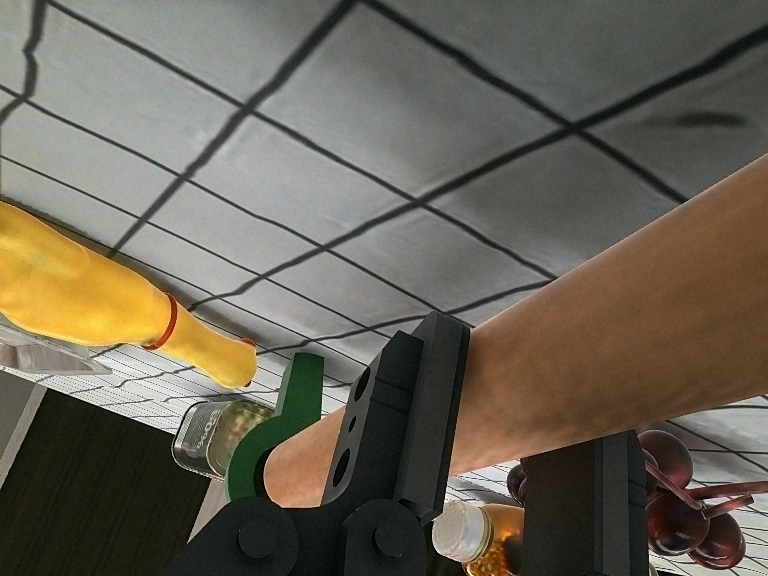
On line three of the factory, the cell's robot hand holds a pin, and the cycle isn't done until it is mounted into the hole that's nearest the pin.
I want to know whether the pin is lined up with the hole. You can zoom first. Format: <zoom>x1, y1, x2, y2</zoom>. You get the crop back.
<zoom>200, 400, 360, 560</zoom>
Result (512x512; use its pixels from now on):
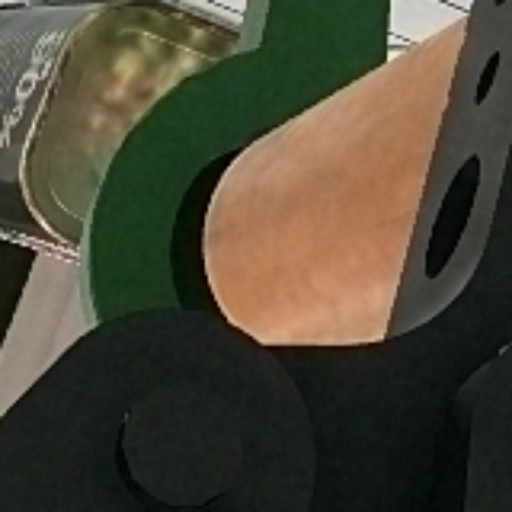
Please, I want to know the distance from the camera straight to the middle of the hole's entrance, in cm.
31.4 cm
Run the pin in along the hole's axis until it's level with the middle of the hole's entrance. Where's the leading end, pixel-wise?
(296, 250)
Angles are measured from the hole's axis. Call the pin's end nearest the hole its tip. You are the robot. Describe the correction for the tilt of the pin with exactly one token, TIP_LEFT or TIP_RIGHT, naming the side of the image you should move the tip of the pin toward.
TIP_RIGHT
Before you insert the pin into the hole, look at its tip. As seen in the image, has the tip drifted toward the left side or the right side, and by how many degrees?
The left side, 8 degrees
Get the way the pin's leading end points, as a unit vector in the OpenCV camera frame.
[-0.35, 0.31, 0.88]
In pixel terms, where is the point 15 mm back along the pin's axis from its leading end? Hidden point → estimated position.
(356, 228)
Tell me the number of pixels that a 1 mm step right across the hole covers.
8.5
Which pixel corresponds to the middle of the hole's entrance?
(297, 250)
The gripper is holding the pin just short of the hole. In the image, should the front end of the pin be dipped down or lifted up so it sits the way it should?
up
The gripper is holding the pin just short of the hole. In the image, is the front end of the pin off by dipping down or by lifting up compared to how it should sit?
down
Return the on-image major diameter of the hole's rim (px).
258
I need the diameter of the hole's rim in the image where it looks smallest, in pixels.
248
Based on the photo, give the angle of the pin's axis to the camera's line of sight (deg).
16
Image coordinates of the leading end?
(319, 243)
